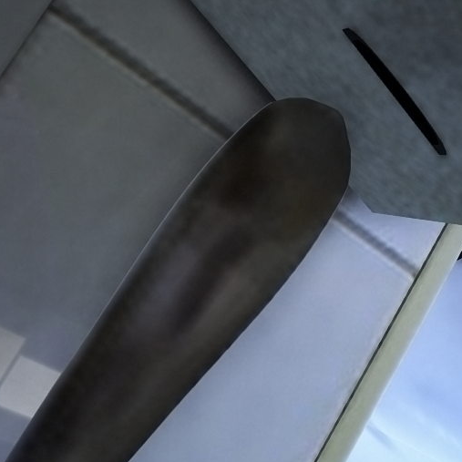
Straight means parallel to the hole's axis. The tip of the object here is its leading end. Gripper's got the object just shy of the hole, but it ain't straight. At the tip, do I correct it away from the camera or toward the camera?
Toward

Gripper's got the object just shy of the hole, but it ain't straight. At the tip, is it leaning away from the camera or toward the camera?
Away

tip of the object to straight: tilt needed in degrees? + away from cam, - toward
-7°

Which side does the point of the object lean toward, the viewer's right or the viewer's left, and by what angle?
The viewer's left, 4°

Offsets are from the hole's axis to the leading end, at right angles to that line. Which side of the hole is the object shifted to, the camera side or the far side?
The far side, 5 mm.

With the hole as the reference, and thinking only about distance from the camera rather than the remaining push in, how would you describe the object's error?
Further from the camera than the target

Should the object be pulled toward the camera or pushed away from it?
pulled

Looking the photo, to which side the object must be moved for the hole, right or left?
Right

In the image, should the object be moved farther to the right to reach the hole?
Yes

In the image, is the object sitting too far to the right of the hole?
No
